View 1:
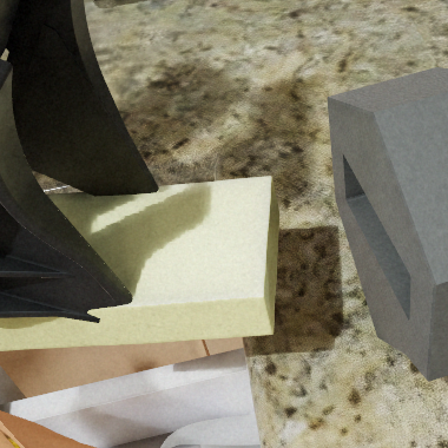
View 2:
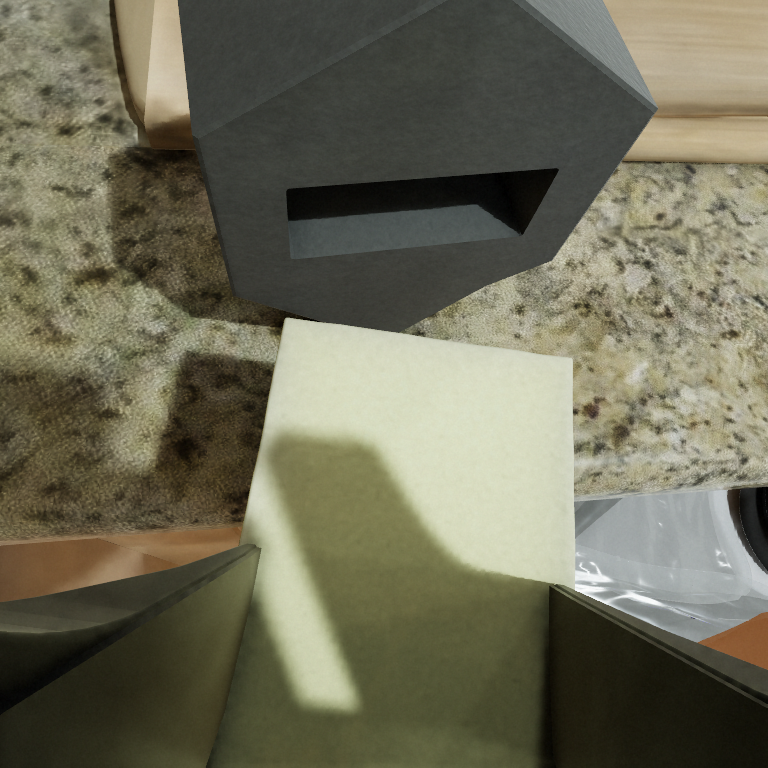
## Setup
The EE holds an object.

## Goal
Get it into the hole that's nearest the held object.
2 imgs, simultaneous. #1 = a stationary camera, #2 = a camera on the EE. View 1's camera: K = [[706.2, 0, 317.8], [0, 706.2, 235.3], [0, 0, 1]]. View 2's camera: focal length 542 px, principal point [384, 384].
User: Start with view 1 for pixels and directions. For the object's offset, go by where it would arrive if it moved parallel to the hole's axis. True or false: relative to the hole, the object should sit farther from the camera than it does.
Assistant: False
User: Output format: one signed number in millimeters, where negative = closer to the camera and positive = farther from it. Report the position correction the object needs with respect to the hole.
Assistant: -6.8
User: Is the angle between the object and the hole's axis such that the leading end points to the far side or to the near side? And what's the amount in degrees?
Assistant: 13.7 degrees to the near side
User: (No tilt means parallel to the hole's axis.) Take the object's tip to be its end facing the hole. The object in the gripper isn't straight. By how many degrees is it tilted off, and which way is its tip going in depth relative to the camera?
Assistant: 13.7°, tip toward the camera
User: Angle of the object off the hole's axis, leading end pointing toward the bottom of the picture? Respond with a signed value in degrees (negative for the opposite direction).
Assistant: 12.9
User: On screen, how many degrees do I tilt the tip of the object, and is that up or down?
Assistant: 12.9°, up
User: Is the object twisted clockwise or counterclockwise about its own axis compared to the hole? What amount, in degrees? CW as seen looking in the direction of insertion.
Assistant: 2.5 degrees counterclockwise
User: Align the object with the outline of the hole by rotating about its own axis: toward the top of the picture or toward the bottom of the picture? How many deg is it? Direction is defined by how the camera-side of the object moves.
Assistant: 2.5 degrees down
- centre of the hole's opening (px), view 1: [374, 234]
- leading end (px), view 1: [273, 251]
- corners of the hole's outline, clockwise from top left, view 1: [342, 153], [411, 276], [409, 322], [345, 200]
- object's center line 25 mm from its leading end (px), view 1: [213, 255]
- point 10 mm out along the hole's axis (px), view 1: [351, 241]
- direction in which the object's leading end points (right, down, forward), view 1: [0.99, -0.07, -0.08]
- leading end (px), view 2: [423, 356]
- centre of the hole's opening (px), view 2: [419, 215]
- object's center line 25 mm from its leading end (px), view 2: [412, 454]
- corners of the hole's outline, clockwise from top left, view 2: [285, 188], [561, 167], [522, 236], [290, 259]
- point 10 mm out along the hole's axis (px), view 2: [428, 245]
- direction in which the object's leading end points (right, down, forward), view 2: [0.12, -0.93, 0.36]
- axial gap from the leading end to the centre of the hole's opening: 41.4 mm
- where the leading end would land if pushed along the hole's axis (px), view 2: [388, 222]
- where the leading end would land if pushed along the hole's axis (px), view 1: [367, 222]
